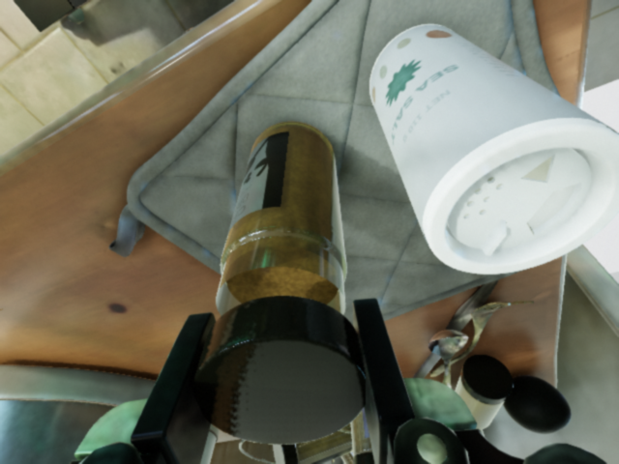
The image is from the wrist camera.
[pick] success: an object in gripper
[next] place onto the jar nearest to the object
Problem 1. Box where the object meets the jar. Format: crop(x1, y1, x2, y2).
crop(170, 214, 420, 464)
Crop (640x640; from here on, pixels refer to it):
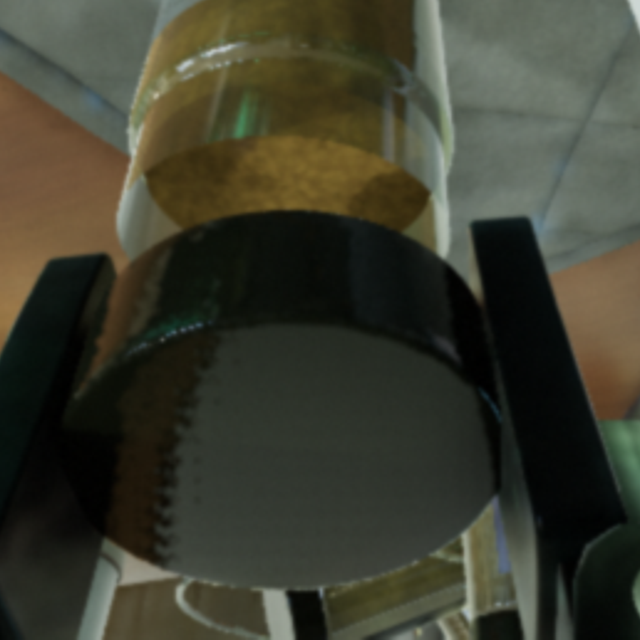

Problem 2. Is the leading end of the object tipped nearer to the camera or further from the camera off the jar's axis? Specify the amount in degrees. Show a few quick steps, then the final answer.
If it were straight, the object would be seen about 65° from end-on
It's seen about 51° from end-on
Its rear end leans 65 - 51 = 14° nearer to the camera, so its leading end points further from the camera
Answer: 14° further

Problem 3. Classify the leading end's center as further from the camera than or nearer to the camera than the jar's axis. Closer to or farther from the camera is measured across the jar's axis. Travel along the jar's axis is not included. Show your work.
Leading end at (291, 358), jar at (289, 183)
Gap along the axis ≈ 21.8 mm
Pushed straight on, it lands at (301, 198)
Its miss has a component of 14.2 px further from the camera
Scale that way ≈ 4.62 px/mm
Offset = 14.2 / 4.62 = 3.1 mm
Answer: further

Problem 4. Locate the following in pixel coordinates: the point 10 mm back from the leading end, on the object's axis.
(287, 440)

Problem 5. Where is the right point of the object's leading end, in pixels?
(484, 364)

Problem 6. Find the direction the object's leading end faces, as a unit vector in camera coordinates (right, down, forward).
[-0.04, -0.50, 0.87]

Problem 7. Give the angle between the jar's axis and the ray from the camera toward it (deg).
53
